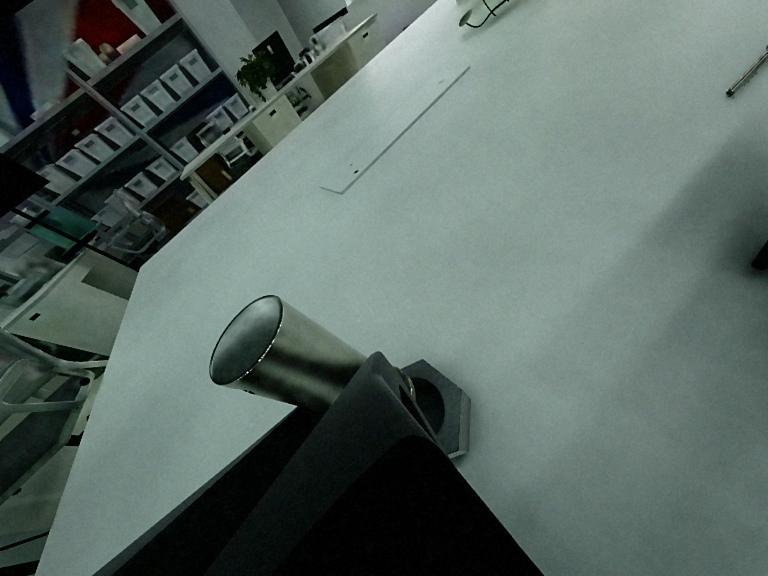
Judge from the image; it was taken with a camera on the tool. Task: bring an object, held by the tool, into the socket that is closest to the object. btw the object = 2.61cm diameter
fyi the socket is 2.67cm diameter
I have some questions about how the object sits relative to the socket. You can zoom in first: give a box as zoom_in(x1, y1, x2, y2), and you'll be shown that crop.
zoom_in(200, 246, 530, 576)
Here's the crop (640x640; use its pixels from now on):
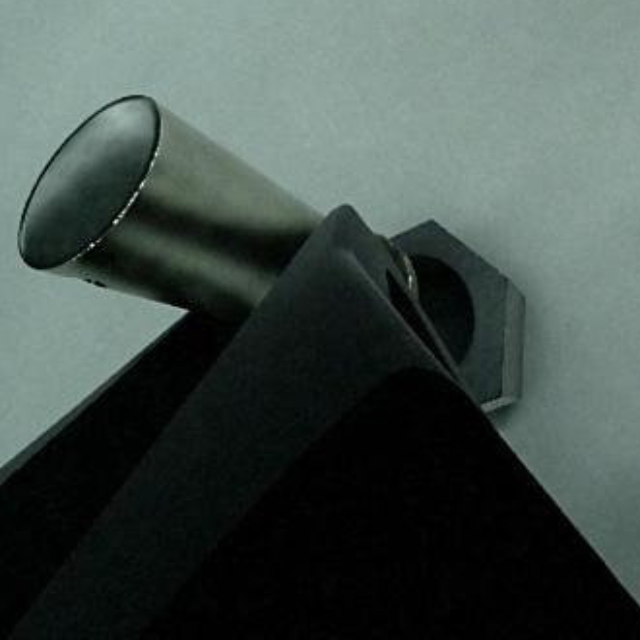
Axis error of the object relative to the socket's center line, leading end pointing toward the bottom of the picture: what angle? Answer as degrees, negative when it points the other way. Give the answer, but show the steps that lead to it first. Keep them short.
Leading end at (359, 298)
50 mm back along its center line: (183, 216)
If it were straight, that would be at (183, 227)
The difference has a component of 10.3 px toward the top of the picture
At about 8.75 px/mm, that's 10.3 / 8.75 = 1.2 mm
Its rear end leans asin(1.2 / 50) = 1° that way, so its leading end points toward the bottom of the picture
Final answer: 1
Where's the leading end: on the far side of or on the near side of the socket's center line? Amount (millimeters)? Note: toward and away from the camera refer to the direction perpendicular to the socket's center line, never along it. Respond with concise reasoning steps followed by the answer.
Leading end at (359, 298), socket at (417, 314)
Gap along the axis ≈ 20.6 mm
Pushed straight in, it lands at (397, 313)
Its miss has a component of 19.4 px to the far side
Scale that way ≈ 4.05 px/mm
Offset = 19.4 / 4.05 = 4.8 mm
Final answer: far side, 4.8 mm
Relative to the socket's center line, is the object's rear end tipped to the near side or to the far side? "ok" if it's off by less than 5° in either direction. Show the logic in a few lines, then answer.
If it were straight, the object would be seen about 28° from end-on
It's seen about 29° from end-on
Its rear end leans 29 - 28 = 1° to the far side, so its leading end points to the near side
Final answer: ok
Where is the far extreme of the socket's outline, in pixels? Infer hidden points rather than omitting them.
(369, 294)
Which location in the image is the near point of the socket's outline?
(472, 337)
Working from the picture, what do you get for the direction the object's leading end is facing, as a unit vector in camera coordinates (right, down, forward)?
[0.45, 0.55, 0.70]
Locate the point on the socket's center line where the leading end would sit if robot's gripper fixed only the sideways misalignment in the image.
(382, 298)
